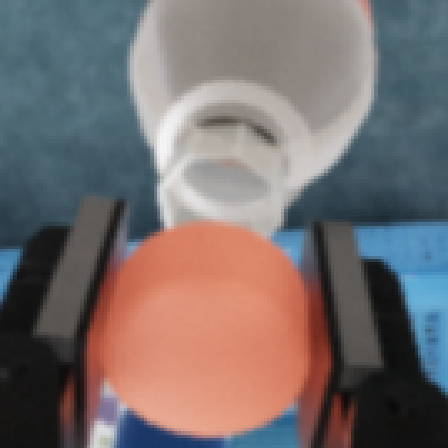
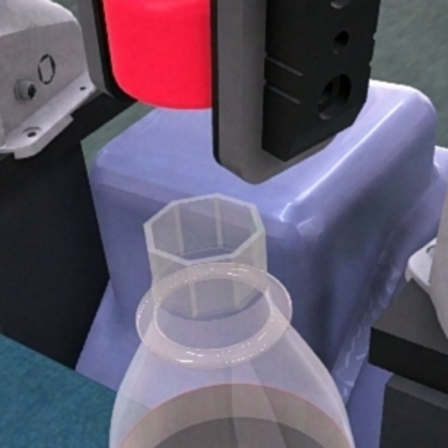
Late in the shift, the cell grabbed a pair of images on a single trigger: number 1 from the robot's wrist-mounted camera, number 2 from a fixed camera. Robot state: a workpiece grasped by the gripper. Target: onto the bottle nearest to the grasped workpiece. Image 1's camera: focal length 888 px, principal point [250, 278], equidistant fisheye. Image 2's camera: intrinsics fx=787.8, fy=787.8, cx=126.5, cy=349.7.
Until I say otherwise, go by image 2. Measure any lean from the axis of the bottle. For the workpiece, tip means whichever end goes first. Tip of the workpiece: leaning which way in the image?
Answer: Left
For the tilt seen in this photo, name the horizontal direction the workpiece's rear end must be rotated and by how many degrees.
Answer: Left, 2°
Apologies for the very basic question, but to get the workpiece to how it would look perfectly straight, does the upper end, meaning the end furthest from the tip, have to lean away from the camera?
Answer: Yes
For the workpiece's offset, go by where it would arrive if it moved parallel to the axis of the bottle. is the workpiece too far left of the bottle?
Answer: no
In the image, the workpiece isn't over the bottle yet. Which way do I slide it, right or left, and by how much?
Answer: Left, 2.8 mm
